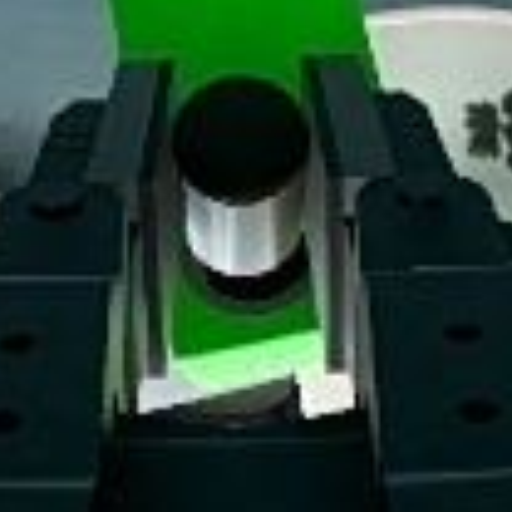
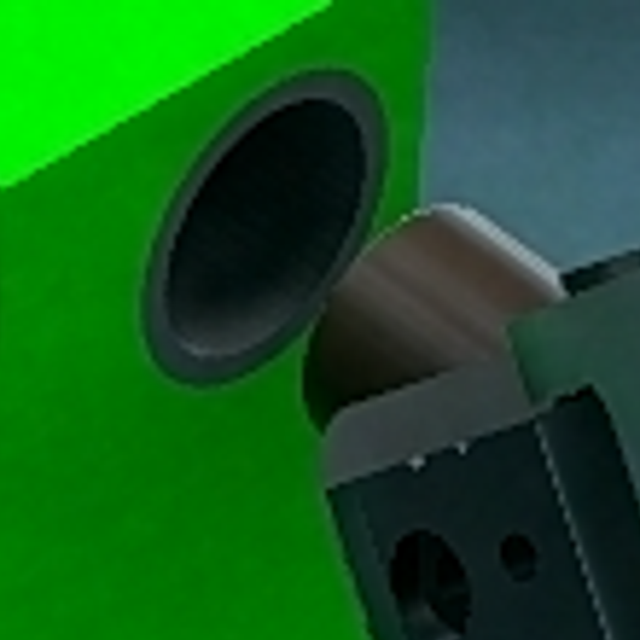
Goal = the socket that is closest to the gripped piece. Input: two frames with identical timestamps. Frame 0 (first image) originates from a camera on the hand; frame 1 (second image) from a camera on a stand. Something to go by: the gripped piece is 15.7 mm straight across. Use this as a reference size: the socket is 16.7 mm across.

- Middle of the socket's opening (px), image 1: [251, 242]
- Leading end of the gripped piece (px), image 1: [243, 217]
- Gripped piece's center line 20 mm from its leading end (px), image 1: [241, 173]
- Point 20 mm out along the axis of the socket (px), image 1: [238, 205]
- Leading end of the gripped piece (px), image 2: [400, 324]
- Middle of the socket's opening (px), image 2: [265, 228]
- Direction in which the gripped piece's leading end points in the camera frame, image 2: [-0.68, -0.52, 0.51]
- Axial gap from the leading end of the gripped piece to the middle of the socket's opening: 10.8 mm
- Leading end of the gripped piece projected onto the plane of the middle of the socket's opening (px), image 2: [265, 240]
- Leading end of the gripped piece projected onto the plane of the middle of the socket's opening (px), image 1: [250, 236]

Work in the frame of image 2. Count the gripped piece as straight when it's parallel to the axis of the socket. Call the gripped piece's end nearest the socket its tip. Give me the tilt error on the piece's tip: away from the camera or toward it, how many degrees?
Away from the camera, 4°

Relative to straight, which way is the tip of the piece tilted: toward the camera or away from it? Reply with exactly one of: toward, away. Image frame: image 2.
away

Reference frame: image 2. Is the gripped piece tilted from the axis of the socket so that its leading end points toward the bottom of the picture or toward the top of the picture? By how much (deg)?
3° up

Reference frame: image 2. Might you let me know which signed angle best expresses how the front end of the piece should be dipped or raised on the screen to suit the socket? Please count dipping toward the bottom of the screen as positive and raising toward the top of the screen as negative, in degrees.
+3°
